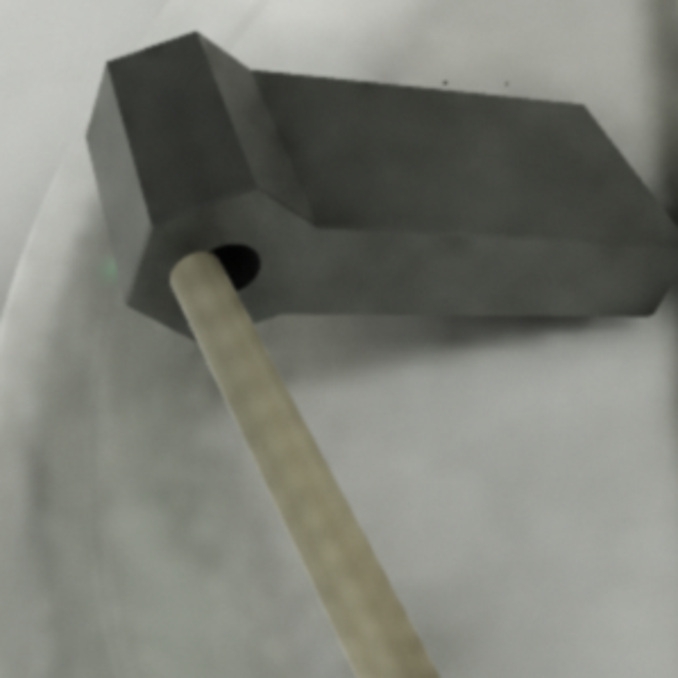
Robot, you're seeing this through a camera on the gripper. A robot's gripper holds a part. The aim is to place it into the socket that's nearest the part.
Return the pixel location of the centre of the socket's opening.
(227, 269)

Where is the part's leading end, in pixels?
(194, 270)

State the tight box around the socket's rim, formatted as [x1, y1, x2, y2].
[193, 244, 260, 294]

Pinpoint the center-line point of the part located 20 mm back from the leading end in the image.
(265, 414)

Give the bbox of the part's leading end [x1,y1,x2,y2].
[168, 248, 219, 291]

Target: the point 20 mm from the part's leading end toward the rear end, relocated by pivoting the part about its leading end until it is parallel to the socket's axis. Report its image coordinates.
(242, 429)

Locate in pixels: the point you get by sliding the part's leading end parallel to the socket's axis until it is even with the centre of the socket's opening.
(189, 254)

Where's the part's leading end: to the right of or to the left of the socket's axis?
left

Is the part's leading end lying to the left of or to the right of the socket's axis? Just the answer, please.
left

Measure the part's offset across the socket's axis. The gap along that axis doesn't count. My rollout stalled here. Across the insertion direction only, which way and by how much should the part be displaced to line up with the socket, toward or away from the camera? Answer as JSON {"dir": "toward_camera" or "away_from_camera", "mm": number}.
{"dir": "away_from_camera", "mm": 4}

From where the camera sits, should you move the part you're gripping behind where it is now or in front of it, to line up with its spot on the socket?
Behind

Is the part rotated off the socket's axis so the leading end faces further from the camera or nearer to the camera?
further

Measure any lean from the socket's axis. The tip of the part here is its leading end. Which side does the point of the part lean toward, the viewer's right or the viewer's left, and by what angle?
The viewer's left, 7°
